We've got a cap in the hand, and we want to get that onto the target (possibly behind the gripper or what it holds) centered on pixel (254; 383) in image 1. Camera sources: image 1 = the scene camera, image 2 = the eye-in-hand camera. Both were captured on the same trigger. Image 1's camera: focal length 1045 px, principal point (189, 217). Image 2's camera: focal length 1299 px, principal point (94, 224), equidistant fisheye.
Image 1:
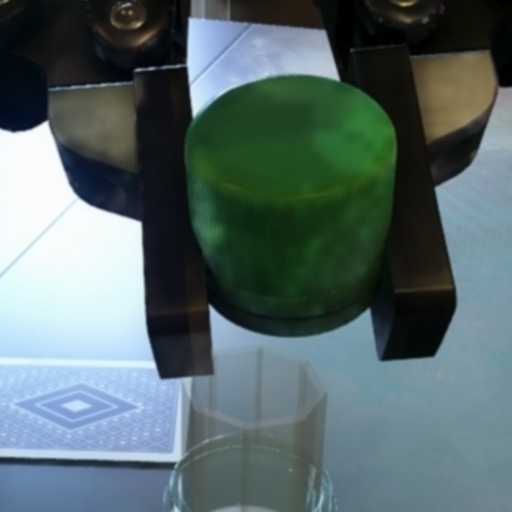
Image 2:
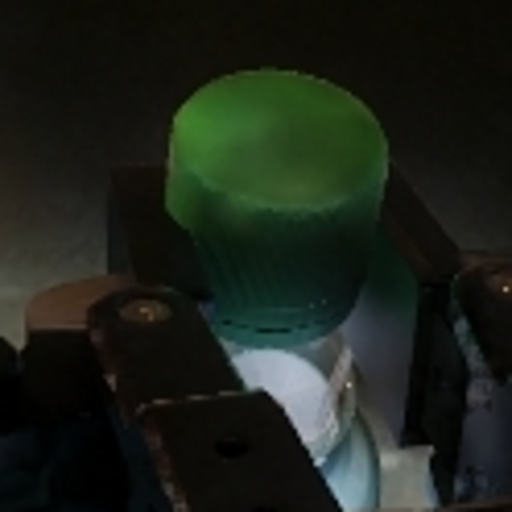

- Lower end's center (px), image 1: (289, 267)
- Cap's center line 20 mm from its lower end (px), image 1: (289, 149)
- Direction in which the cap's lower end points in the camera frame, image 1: [0.07, 0.73, 0.68]
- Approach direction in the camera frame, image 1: [0.00, 0.90, 0.45]
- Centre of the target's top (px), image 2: (284, 336)
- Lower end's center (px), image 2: (262, 272)
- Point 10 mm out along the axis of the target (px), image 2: (290, 306)
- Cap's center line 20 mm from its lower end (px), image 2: (279, 153)
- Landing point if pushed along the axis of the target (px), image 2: (253, 333)
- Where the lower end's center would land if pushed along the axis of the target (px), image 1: (284, 387)
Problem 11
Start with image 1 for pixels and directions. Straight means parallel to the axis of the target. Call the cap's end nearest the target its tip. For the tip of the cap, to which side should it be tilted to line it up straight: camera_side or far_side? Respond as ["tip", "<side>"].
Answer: ["tip", "camera_side"]
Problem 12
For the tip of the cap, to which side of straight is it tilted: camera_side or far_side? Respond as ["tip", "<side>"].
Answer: ["tip", "far_side"]
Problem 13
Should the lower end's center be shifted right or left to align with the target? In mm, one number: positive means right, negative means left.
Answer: -4.3
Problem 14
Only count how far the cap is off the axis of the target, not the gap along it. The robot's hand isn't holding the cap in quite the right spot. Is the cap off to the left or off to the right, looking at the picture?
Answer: It's off to the right.
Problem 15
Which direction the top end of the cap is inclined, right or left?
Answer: It is inclined to the left.
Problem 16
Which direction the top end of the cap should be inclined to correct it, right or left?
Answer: It should be inclined to the right.
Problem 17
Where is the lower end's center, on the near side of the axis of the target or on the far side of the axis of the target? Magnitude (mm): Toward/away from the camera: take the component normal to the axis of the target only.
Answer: Near side, 0.4 mm
